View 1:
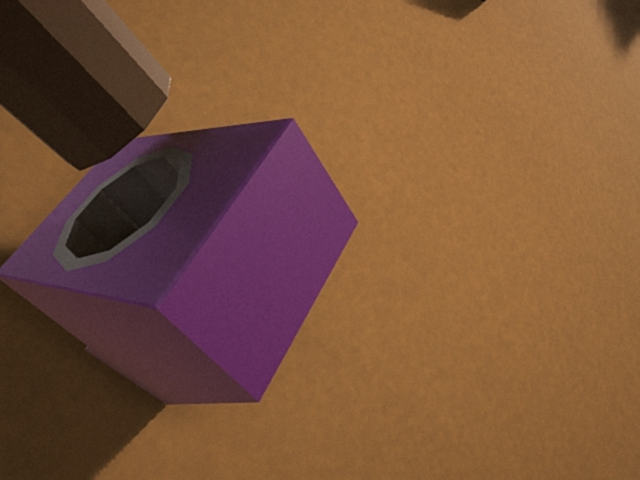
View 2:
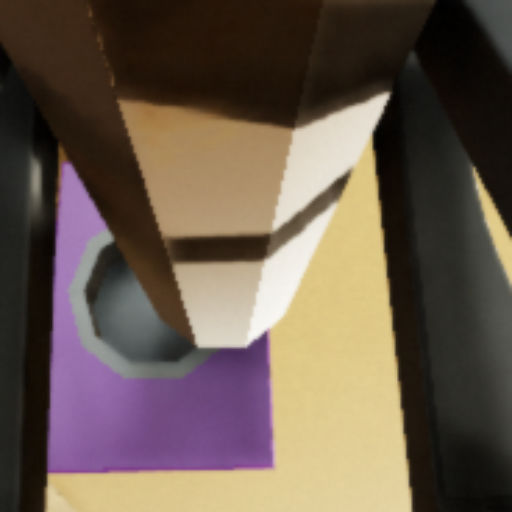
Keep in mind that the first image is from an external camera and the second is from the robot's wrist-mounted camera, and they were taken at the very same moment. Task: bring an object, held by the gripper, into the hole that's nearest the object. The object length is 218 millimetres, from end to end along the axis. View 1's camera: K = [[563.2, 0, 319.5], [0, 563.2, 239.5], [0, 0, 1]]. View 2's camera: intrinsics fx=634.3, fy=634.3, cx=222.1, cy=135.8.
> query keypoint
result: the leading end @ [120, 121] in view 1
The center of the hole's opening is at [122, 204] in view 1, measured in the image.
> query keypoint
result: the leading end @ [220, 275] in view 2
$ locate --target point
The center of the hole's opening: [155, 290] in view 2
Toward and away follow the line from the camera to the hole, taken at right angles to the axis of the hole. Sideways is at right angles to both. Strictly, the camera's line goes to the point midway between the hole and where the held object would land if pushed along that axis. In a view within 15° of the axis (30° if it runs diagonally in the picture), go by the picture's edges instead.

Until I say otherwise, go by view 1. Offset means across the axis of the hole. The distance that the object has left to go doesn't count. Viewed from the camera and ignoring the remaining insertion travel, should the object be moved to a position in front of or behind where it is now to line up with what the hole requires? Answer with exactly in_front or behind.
in_front
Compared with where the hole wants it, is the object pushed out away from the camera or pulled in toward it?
Pushed out
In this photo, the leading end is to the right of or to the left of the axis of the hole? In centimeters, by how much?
1.42 cm right
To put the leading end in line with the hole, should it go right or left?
Left
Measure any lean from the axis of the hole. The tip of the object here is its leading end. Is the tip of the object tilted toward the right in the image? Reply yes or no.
yes
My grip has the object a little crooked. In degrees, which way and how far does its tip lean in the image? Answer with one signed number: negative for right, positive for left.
-4.4°
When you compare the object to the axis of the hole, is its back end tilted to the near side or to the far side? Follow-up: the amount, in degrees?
1.5 degrees to the near side
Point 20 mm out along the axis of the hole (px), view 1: [68, 148]
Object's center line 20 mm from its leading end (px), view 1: [61, 62]
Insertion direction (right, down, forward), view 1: [0.46, 0.65, 0.60]
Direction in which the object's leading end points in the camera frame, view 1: [0.50, 0.59, 0.63]
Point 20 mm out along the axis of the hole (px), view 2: [154, 274]
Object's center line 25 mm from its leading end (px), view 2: [219, 248]
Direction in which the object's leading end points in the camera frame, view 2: [0.00, 0.42, 0.91]
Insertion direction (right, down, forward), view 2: [-0.08, 0.42, 0.91]
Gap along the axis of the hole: 1.49 cm
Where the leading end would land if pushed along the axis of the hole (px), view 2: [216, 287]
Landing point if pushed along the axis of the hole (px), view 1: [155, 162]
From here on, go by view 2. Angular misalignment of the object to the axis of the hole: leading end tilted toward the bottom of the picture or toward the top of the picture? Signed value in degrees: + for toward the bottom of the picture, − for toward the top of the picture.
0.5
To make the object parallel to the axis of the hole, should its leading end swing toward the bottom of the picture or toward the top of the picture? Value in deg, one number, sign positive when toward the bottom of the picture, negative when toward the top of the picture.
-0.5
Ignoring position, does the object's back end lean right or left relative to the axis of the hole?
Left
